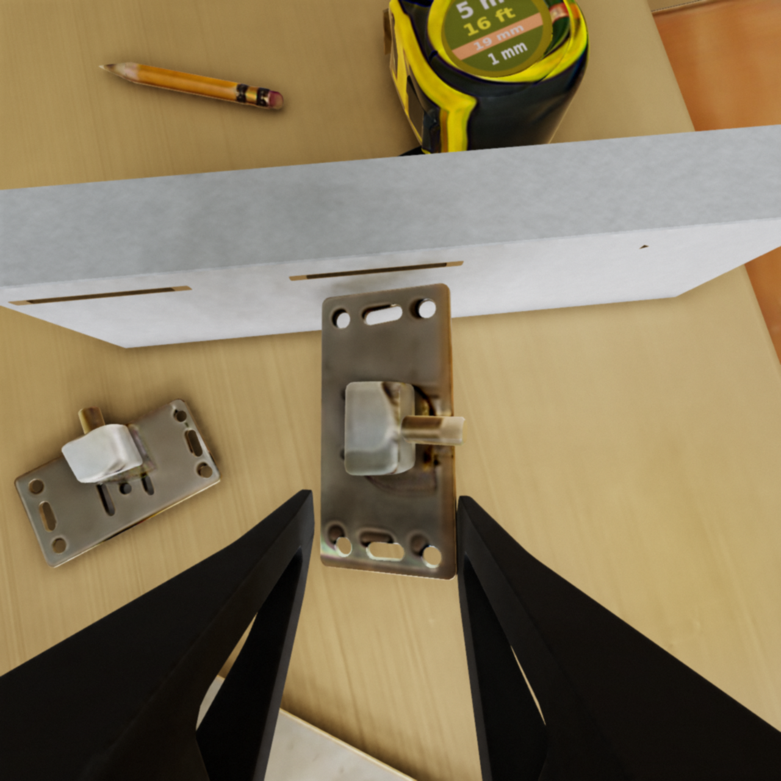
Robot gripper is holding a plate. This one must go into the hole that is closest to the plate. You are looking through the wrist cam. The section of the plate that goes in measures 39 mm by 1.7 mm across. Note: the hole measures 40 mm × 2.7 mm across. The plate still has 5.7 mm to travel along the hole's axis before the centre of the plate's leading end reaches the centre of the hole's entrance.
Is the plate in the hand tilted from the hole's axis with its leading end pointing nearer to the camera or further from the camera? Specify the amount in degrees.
nearer, 1 degree
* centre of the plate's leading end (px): [381, 290]
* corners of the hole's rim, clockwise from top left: [305, 275], [447, 262], [445, 266], [307, 279]
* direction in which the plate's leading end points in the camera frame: [-0.01, -1.00, 0.09]
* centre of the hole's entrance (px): [376, 270]

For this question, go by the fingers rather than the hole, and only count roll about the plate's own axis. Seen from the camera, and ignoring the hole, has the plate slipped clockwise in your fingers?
No

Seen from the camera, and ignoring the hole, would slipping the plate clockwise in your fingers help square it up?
Yes
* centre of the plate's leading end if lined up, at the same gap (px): [378, 290]

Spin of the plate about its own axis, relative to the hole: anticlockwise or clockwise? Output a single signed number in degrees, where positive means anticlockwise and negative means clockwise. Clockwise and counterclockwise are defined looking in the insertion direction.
23

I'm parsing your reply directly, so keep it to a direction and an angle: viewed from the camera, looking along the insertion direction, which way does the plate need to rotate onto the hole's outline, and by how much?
clockwise 23°
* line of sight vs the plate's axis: 71 degrees

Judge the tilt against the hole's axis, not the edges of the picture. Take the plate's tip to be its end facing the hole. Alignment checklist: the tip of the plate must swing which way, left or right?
left
